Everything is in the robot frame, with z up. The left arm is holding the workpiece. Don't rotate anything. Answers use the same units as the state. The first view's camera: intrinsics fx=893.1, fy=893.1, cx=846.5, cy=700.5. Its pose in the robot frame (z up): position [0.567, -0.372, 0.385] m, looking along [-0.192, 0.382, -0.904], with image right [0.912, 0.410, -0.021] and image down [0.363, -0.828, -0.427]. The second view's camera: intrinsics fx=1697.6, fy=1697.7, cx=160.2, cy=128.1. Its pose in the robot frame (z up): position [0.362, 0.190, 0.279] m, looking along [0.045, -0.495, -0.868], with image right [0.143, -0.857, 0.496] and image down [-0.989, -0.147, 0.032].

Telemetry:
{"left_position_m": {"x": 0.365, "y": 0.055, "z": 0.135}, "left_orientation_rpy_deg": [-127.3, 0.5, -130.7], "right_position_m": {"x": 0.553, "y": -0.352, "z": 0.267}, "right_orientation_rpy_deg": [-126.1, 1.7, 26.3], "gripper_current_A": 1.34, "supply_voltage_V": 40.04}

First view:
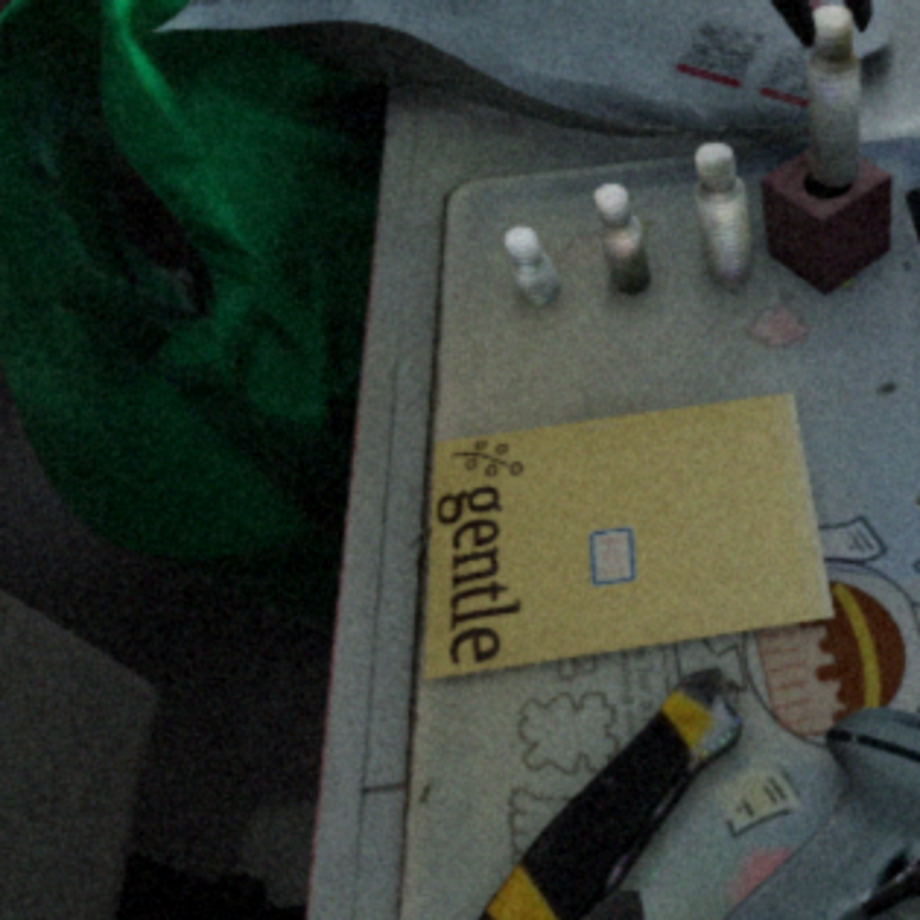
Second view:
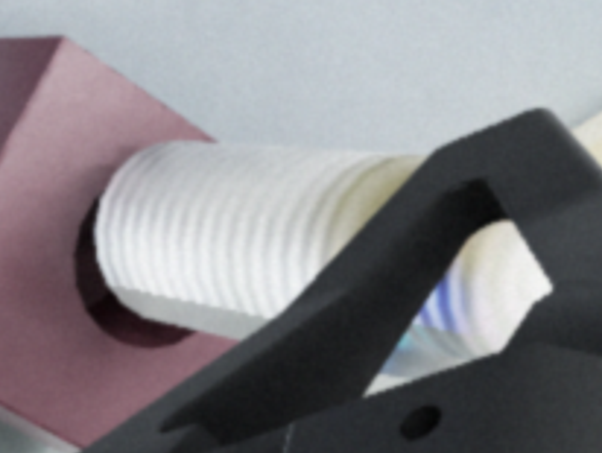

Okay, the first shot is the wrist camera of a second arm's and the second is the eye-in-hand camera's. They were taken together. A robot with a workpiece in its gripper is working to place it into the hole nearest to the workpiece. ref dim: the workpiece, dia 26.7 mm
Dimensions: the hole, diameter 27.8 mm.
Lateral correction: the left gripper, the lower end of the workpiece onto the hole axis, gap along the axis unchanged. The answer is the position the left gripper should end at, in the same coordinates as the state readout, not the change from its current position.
{"x": 0.361, "y": 0.053, "z": 0.135}

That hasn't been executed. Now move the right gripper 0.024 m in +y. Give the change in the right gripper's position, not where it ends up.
{"x": 0.000, "y": 0.024, "z": 0.000}
